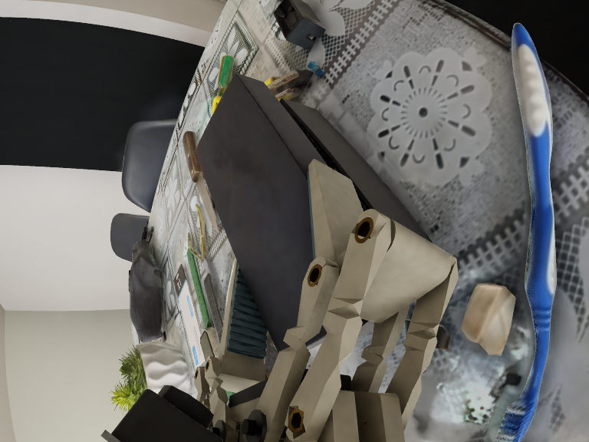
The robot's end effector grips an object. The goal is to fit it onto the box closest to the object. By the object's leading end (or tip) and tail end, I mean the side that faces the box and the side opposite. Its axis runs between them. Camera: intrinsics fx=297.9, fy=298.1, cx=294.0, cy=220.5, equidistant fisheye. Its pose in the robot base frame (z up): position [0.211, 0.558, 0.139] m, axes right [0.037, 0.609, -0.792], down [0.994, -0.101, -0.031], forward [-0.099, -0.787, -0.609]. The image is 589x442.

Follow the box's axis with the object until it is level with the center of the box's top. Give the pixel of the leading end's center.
[301, 200]
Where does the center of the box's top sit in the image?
[306, 202]
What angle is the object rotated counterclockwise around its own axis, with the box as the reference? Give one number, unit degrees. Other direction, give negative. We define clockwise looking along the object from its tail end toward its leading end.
-5
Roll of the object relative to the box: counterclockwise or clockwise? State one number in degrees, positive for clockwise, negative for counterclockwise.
+5
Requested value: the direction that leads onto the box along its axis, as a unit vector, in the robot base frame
[0.00, 0.00, -1.00]
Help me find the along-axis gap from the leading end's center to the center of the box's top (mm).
12
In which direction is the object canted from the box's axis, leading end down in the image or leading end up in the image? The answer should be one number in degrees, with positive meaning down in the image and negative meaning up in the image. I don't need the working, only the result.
-1
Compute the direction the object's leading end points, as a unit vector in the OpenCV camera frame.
[0.72, 0.00, 0.69]
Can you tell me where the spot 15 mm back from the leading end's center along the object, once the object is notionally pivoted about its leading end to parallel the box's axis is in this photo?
[261, 197]
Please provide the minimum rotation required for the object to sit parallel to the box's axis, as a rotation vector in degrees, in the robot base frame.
[6, -2, 0]
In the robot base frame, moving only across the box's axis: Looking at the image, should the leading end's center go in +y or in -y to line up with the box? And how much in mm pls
4 mm +y
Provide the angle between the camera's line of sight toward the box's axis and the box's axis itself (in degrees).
50
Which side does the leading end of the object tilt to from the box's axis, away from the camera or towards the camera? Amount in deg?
6° away
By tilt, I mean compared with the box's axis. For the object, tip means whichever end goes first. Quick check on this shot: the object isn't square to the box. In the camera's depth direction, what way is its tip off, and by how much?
Away from the camera, 6°
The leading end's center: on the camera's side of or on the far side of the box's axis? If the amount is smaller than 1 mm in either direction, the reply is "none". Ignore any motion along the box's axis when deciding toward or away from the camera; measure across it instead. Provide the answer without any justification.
Far side
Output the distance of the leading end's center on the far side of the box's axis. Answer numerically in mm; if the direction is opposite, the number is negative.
+5
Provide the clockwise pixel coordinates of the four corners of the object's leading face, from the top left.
[263, 80], [409, 287], [313, 349], [220, 154]
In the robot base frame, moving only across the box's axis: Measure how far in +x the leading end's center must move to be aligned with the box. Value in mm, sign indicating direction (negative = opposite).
+1
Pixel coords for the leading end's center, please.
[285, 199]
